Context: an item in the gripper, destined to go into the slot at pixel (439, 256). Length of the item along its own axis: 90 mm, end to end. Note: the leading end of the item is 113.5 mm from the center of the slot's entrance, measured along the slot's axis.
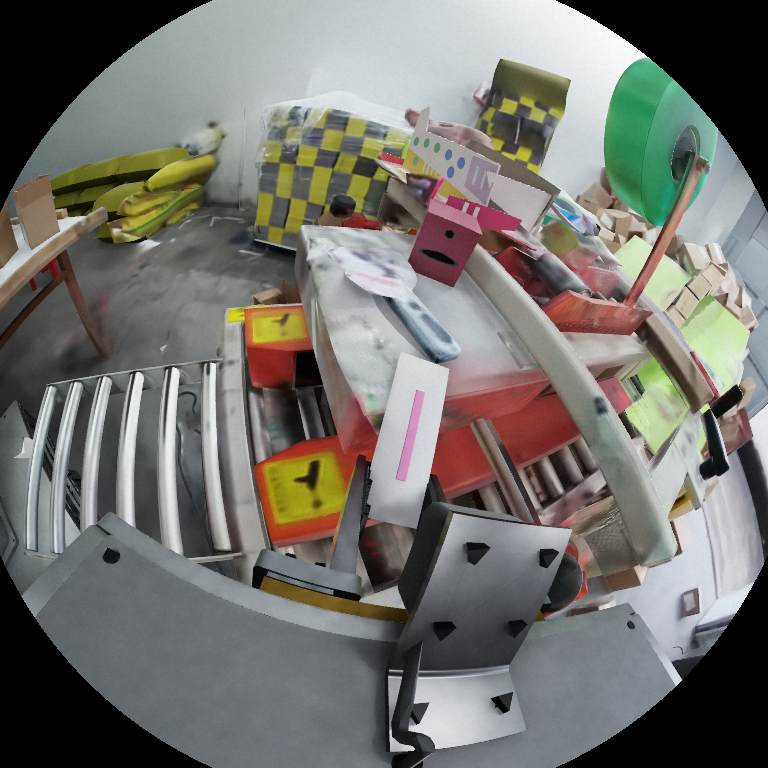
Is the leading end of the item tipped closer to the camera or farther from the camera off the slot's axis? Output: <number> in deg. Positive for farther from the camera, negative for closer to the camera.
-14
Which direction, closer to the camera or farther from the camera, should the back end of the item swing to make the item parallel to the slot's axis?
Closer
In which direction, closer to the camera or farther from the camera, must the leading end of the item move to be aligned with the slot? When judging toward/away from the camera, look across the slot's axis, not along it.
Closer
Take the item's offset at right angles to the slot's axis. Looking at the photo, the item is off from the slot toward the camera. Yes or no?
No
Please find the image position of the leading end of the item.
x=425, y=360
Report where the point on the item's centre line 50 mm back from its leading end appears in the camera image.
x=407, y=444
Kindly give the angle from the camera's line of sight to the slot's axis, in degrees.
23°
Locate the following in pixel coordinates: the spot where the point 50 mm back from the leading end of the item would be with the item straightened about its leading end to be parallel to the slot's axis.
x=416, y=435
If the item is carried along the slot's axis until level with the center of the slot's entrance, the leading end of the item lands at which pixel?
x=434, y=271
